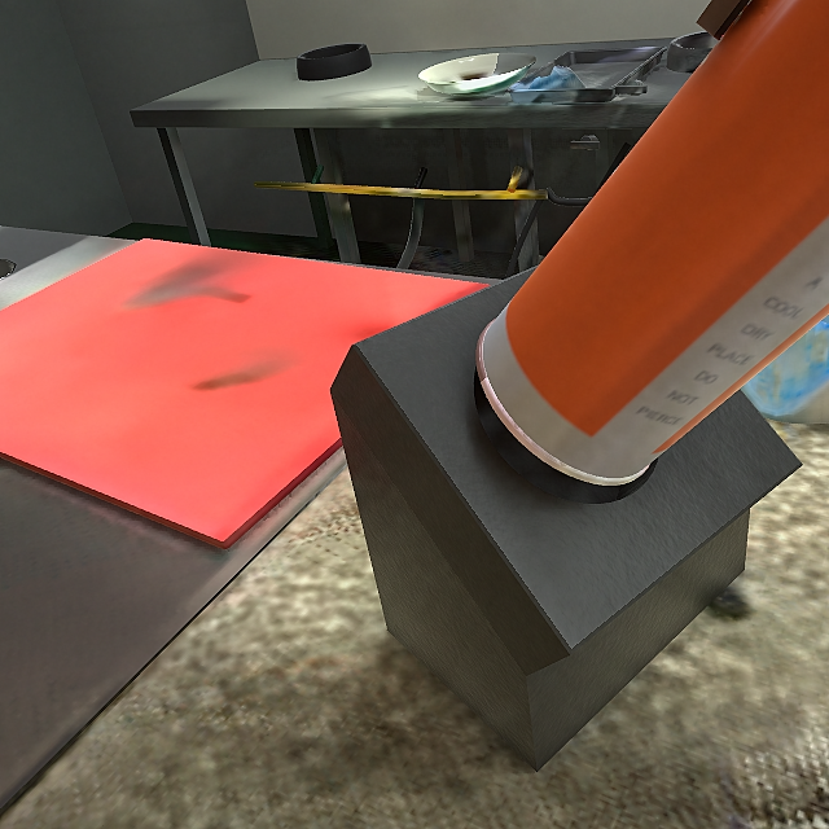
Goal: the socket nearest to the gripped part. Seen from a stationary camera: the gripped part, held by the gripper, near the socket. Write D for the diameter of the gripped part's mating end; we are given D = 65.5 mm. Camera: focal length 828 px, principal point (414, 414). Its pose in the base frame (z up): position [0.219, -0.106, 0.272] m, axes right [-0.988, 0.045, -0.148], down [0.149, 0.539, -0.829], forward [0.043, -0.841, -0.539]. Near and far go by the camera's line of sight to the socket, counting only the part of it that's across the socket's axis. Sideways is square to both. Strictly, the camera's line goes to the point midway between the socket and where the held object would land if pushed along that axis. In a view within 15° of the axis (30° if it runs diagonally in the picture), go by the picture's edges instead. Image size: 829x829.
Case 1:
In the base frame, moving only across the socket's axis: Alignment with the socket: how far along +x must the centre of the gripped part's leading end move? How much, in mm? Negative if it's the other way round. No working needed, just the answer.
-5.7

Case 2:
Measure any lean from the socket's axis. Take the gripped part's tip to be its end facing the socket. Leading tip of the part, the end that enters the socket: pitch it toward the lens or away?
Away

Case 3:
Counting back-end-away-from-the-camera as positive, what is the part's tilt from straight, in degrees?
14 degrees

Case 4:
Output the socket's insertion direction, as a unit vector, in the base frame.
[0.43, -0.45, -0.78]

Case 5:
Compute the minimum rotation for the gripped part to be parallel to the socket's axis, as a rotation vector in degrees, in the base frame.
[-8, 7, -9]

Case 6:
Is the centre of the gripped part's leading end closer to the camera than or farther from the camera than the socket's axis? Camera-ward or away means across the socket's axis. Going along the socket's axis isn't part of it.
closer

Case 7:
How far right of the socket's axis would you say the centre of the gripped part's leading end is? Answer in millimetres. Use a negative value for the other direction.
-3.3

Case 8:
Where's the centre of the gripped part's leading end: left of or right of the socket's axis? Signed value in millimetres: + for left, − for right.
3.3

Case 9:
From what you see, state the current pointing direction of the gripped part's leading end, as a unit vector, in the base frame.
[0.58, -0.26, -0.77]

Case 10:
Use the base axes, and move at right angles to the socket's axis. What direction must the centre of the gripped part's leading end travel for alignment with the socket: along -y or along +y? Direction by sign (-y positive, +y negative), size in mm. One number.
2.4

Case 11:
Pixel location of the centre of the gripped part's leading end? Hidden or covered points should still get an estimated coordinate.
(564, 397)

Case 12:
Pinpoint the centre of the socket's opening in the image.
(570, 406)

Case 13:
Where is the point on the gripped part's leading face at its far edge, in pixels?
(603, 359)

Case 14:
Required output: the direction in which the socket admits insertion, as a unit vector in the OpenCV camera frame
[-0.33, 0.47, 0.82]

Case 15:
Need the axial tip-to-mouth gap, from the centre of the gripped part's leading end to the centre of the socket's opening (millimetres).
7.6 mm

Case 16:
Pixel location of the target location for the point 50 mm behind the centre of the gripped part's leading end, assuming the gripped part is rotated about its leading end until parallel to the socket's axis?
(656, 303)

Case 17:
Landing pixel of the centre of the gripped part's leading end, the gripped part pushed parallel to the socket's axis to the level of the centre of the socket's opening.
(553, 408)

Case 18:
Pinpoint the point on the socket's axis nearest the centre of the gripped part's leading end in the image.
(581, 395)
